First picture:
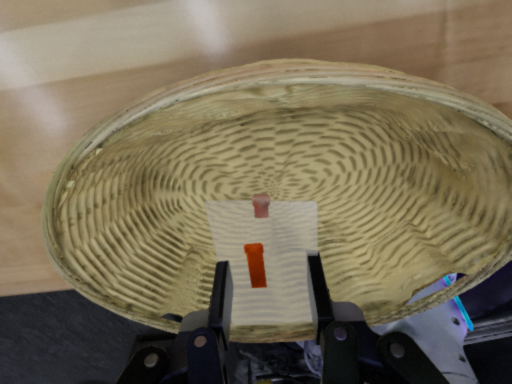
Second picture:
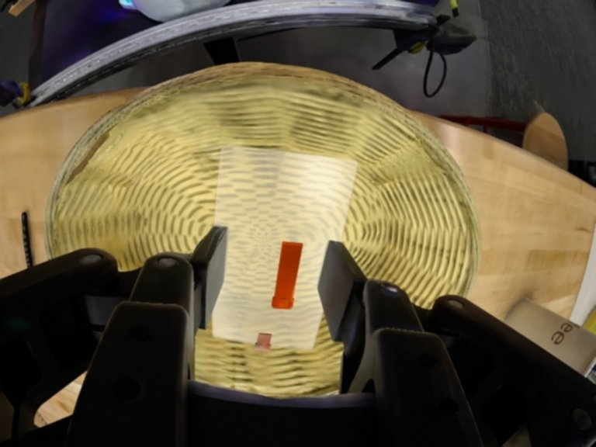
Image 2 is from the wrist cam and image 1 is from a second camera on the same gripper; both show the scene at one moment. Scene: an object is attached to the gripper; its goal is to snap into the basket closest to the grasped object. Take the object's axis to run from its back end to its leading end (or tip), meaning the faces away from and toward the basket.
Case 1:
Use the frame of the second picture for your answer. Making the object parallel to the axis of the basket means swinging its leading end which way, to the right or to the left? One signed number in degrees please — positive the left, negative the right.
-1
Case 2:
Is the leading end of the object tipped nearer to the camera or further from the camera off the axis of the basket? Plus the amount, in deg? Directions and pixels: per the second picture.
4 deg nearer
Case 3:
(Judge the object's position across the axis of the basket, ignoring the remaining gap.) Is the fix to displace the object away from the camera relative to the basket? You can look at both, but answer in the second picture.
Yes
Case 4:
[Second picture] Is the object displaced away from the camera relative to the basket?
No
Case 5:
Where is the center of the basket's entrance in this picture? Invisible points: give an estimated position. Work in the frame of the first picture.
x=276, y=247
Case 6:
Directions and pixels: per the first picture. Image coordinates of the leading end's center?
x=268, y=269
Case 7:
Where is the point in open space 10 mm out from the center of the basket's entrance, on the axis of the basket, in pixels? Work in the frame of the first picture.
x=277, y=263
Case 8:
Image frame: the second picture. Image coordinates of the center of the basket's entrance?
x=259, y=284
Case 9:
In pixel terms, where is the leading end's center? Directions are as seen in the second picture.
x=273, y=264
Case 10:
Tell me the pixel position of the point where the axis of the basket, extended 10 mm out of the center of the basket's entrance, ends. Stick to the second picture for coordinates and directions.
x=258, y=296
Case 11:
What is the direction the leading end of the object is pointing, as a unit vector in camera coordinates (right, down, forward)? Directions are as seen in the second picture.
[-0.11, -0.31, 0.94]
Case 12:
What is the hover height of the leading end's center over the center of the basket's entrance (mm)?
4
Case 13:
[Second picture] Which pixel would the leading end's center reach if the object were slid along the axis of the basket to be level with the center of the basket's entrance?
x=273, y=260
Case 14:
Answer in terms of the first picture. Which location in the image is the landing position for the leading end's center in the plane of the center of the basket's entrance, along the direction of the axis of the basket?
x=268, y=263
